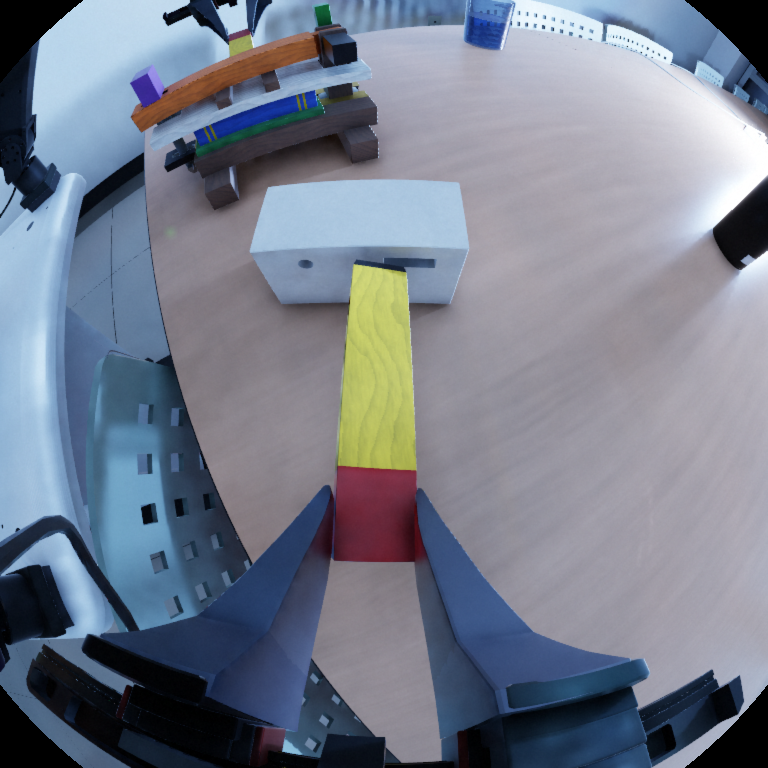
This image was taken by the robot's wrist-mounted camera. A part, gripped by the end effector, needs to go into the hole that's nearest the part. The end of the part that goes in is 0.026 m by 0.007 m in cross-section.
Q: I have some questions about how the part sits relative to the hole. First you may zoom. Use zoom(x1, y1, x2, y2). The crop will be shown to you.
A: zoom(210, 200, 540, 530)
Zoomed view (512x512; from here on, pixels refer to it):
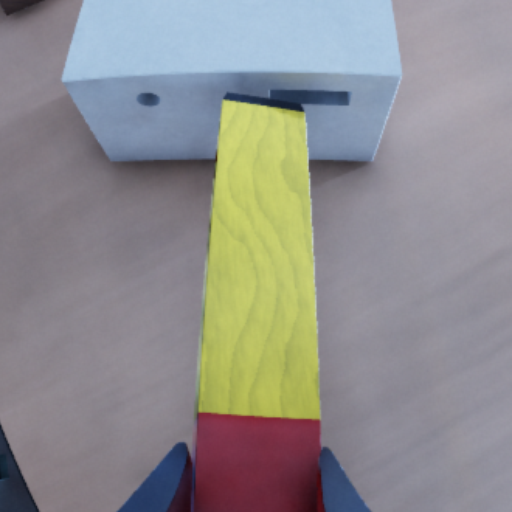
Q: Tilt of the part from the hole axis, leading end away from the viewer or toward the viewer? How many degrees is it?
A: Away, 13°
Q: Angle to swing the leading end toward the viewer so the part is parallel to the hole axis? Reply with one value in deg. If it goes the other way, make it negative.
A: 13
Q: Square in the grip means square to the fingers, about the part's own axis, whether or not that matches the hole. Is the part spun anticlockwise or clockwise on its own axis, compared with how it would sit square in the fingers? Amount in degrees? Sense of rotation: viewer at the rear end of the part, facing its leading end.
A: Clockwise, 13°
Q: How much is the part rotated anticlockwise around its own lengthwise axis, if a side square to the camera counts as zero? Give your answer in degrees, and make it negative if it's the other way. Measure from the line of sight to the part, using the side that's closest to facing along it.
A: -10
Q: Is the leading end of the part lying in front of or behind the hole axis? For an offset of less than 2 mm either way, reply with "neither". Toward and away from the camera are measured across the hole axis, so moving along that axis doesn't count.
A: In front
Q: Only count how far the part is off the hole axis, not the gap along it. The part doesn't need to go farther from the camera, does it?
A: Yes, it does.
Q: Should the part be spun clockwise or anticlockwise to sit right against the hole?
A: anticlockwise
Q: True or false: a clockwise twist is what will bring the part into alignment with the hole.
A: False
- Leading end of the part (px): (263, 98)
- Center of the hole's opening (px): (310, 97)
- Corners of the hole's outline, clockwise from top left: (268, 89), (352, 91), (349, 105), (269, 103)
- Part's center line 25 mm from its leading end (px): (261, 157)
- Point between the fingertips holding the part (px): (258, 470)
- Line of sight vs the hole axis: 55°
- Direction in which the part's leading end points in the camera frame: [0.02, -0.89, 0.45]
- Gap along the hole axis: 7.6 mm
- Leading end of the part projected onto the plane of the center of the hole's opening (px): (264, 79)
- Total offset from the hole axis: 18.1 mm
